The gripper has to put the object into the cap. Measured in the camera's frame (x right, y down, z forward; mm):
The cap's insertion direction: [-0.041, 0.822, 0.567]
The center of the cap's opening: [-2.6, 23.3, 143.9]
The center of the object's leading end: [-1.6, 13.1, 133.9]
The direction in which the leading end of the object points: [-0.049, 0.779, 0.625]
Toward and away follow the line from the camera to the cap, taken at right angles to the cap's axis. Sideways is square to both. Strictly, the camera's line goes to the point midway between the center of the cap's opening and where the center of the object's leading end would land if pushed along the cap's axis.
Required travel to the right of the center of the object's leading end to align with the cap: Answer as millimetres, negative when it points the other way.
-0.5
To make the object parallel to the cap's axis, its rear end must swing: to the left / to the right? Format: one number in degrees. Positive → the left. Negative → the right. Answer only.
1
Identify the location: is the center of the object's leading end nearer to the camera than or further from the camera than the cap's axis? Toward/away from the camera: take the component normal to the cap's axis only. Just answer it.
nearer
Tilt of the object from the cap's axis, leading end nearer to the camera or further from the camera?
further
